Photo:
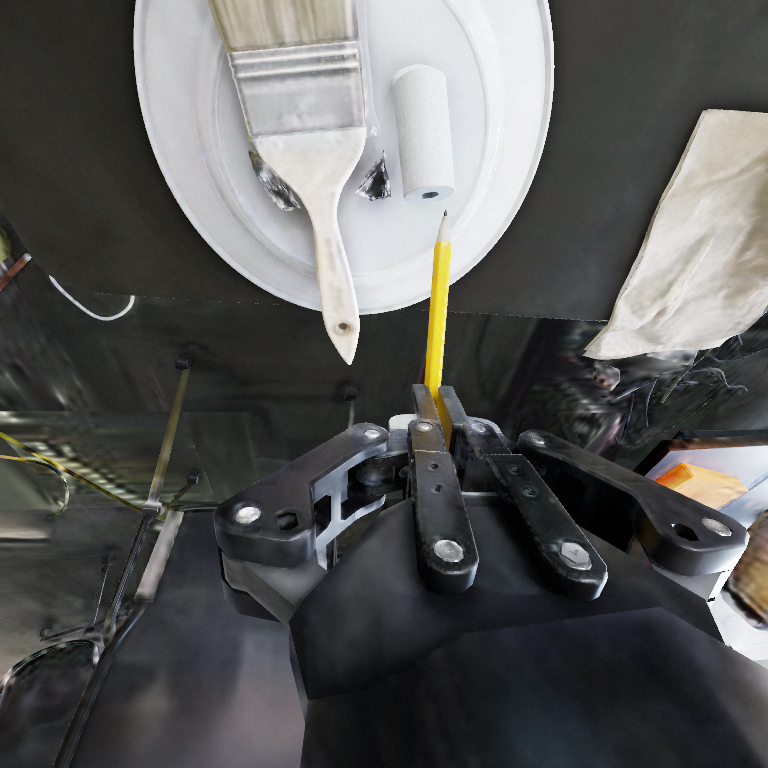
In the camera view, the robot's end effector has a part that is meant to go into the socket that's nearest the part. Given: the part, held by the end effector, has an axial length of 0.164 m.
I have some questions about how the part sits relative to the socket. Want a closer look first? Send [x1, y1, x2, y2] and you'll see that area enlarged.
[380, 150, 510, 280]
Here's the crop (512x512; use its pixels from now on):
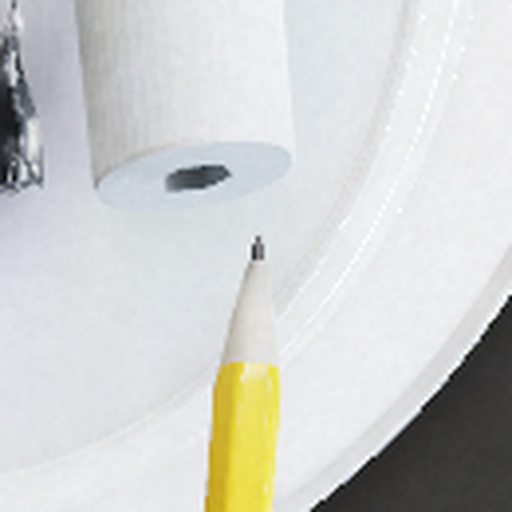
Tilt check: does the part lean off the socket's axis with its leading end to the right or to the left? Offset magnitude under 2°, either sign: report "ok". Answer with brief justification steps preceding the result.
Leading end at (259, 235)
20 mm back along its center line: (244, 431)
If it were straight, that would be at (276, 430)
The difference has a component of 32.1 px to the left
At about 9.4 px/mm, that's 32.1 / 9.4 = 3.4 mm
Its tail end leans asin(3.4 / 20) = 10° that way, so its leading end points to the right
So: right
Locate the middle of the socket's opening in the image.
(193, 178)
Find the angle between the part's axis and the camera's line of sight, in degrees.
74
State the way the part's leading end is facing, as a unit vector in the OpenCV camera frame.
[0.05, -0.98, -0.17]
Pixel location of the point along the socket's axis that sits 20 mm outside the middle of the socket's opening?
(211, 372)
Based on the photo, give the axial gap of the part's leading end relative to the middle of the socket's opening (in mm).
7.2
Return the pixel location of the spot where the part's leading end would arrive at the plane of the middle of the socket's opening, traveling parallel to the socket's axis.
(253, 163)
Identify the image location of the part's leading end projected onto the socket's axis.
(200, 249)
